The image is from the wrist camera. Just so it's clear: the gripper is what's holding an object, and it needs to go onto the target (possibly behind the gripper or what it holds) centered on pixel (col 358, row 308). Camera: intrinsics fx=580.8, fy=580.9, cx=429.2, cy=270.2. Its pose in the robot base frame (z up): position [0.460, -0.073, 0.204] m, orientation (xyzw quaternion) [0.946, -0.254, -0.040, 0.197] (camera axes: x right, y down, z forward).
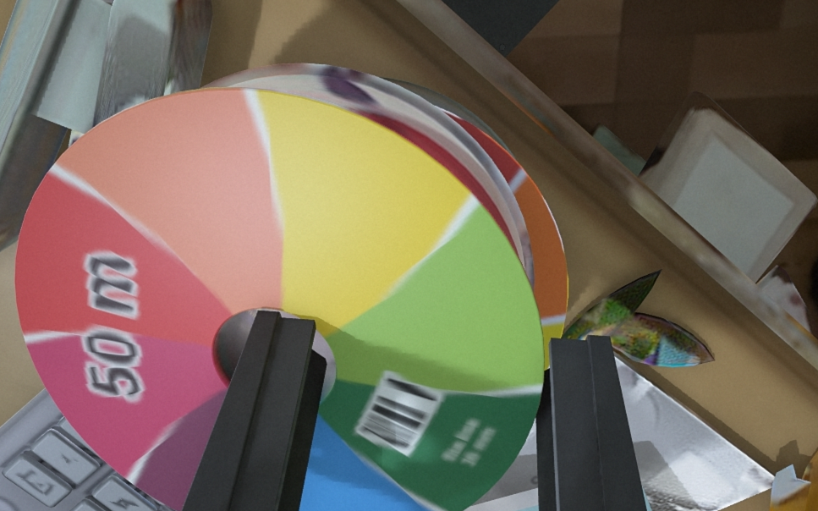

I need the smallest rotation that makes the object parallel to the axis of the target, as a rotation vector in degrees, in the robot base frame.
[1, 8, 0]

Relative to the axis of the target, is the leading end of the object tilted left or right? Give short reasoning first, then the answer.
Leading end at (322, 283)
10 mm back along its center line: (312, 300)
If it were straight, that would be at (316, 299)
The difference has a component of 4.2 px left
At about 3.78 px/mm, that's 4.2 / 3.78 = 1.1 mm
Its back end leans asin(1.1 / 10) = 6° that way, so its leading end points right
So: Right

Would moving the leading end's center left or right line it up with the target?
Right

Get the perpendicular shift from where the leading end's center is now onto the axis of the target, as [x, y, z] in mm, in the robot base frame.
[1.3, -15.6, 0.0]

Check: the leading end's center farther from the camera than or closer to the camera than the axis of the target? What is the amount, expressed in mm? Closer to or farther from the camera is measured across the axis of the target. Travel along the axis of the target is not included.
9.9 mm closer

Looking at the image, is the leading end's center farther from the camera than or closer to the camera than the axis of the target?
Closer

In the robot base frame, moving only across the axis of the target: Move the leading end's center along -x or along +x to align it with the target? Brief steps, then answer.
Move right ≈ 12.2 mm, along [0.69, -0.72, 0.00]
Move farther from the camera ≈ 9.9 mm, along [-0.72, -0.69, 0.00]
x: 12.2 × 0.69 + 9.9 × -0.72 = 1.3 mm
So: +x

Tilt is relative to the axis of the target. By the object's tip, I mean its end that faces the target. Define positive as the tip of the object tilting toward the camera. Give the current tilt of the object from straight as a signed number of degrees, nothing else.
5

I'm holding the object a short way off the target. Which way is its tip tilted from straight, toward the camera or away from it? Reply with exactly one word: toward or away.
toward

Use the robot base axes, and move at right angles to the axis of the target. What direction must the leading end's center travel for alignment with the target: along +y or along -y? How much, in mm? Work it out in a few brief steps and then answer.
Move right ≈ 12.2 mm, along [0.69, -0.72, 0.00]
Move farther from the camera ≈ 9.9 mm, along [-0.72, -0.69, 0.00]
y: 12.2 × -0.72 + 9.9 × -0.69 = -15.6 mm
So: 15.6 mm -y

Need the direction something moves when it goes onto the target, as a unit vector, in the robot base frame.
[0.00, 0.00, -1.00]

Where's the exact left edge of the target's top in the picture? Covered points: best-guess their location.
(142, 253)

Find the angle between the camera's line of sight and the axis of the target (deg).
27

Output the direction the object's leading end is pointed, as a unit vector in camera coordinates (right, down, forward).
[0.10, -0.43, 0.90]

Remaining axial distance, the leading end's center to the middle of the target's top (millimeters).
9.7 mm

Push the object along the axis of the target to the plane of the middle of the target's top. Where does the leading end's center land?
(326, 270)

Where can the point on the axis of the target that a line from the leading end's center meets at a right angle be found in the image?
(355, 323)
